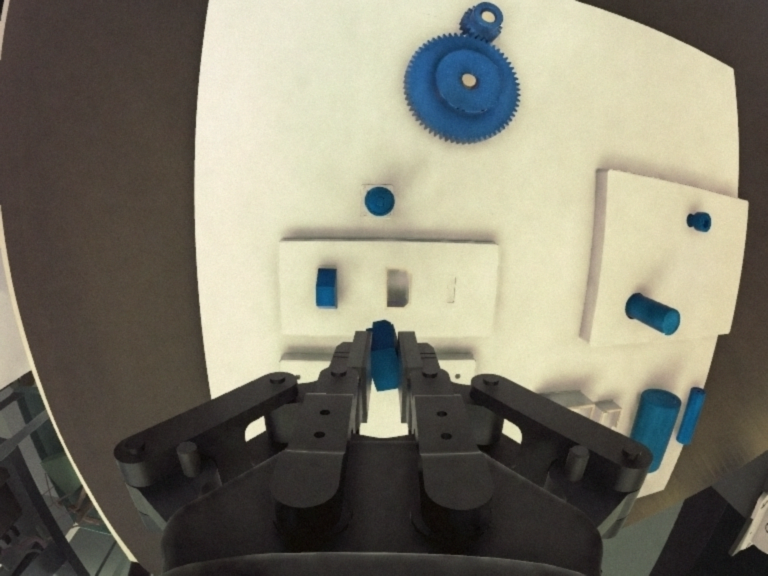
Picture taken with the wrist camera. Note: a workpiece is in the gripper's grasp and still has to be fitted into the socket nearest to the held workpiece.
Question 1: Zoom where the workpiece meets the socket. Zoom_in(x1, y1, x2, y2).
zoom_in(300, 220, 480, 400)
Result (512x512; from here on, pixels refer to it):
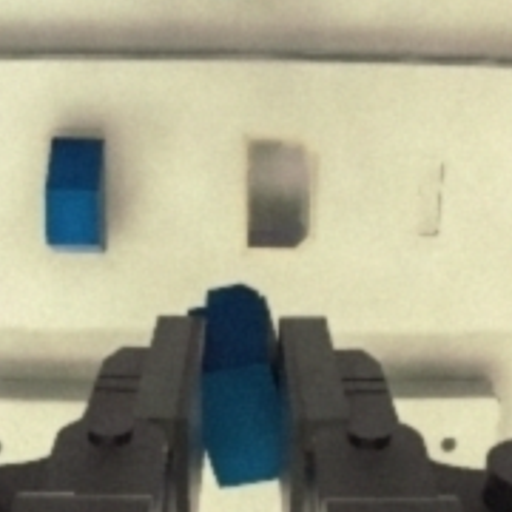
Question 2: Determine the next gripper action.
Tilt the workpiece's back end 7 degrees right and 12 degrees to the near side, pivoting on its leading end. Turn it 14 degrees clockwise, as seen from its back end. Shift the workpiece 12 mm right and 12 mm to the near side. Then push it straight in.
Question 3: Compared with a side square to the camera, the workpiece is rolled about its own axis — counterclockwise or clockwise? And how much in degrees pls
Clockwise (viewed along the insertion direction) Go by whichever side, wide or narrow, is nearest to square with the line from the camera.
Counterclockwise, 13 degrees
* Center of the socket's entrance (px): (279, 194)
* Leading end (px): (243, 328)
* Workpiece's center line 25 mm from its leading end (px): (242, 426)
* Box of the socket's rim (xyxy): [248, 140, 311, 247]
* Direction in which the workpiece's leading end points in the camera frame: [0.01, -0.45, 0.89]
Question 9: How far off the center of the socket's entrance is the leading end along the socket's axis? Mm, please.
Unclear from nearly end-on: roughly 25 to 46 mm. A look from the side would settle it.
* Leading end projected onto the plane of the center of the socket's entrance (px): (232, 273)
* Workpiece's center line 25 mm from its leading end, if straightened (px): (254, 389)
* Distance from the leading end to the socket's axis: 17 mm
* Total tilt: 14 degrees
